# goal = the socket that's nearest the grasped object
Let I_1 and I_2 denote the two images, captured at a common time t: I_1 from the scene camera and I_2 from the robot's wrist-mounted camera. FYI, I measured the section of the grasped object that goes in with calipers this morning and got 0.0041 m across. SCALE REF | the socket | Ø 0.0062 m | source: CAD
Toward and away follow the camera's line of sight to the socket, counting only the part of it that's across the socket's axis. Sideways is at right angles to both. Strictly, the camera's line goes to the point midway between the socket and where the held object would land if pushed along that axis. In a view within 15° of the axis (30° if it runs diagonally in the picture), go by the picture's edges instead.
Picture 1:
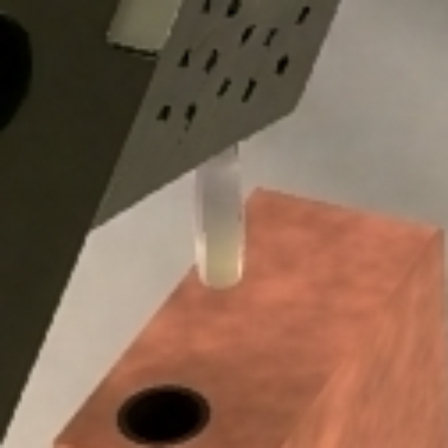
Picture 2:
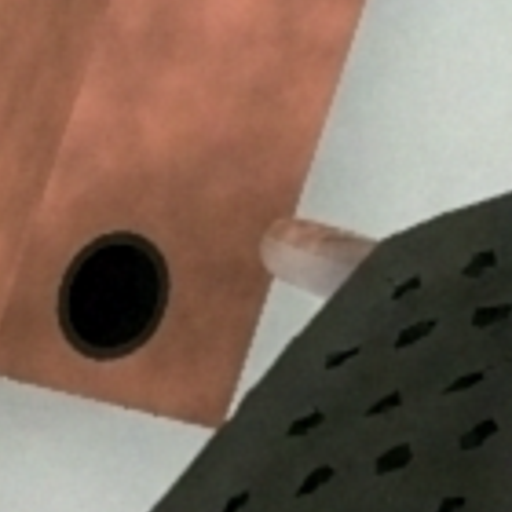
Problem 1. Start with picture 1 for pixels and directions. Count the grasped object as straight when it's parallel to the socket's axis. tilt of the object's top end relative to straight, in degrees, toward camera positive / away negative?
-3°
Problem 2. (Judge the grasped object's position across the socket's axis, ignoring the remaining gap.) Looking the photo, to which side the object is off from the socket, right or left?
Right
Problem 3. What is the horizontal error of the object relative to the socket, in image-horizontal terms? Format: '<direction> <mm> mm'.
right 5.5 mm
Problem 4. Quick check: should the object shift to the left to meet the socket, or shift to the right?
It should shift to the left.
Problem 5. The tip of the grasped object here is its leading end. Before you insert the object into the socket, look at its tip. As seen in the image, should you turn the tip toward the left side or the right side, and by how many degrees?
The right side, 4 degrees
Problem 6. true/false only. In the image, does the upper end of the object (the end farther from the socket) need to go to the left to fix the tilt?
true
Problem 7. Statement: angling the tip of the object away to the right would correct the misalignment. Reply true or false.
true
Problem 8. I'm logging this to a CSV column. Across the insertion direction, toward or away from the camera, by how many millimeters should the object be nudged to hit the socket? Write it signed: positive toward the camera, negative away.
3.9
